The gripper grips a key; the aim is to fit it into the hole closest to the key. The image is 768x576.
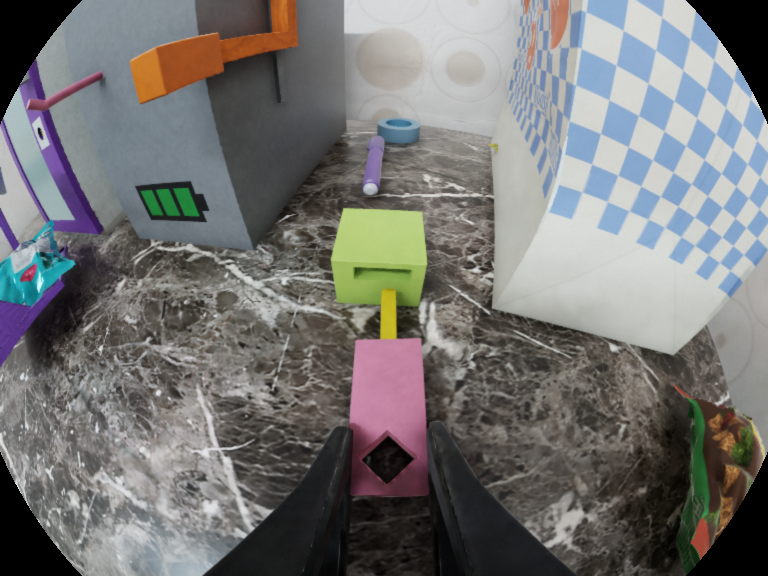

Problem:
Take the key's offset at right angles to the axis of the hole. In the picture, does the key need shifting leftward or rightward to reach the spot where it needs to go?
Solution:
It needs shifting leftward.

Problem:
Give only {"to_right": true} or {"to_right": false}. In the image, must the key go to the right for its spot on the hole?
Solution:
{"to_right": false}

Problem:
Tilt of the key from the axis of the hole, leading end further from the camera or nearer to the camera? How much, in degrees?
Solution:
Further, 3°

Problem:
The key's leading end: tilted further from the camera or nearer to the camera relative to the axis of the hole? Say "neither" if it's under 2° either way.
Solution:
Further

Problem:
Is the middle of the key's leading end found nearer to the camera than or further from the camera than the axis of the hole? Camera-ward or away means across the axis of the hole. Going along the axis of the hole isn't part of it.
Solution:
Further

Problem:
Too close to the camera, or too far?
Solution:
Too far.

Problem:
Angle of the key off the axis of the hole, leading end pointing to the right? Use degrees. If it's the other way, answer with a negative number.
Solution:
-1

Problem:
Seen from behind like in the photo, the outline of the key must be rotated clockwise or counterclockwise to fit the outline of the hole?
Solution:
clockwise

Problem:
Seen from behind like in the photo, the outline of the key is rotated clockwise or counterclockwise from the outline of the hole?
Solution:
counterclockwise
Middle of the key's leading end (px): (388, 291)
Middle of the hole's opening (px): (382, 274)
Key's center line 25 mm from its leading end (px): (388, 332)
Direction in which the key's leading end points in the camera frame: [0.01, -0.73, 0.69]
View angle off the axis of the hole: 47°
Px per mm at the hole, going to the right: 2.0
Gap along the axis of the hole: 3.5 mm
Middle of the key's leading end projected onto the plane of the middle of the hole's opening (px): (389, 286)
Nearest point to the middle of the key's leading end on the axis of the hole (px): (382, 279)
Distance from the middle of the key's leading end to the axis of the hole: 9.2 mm
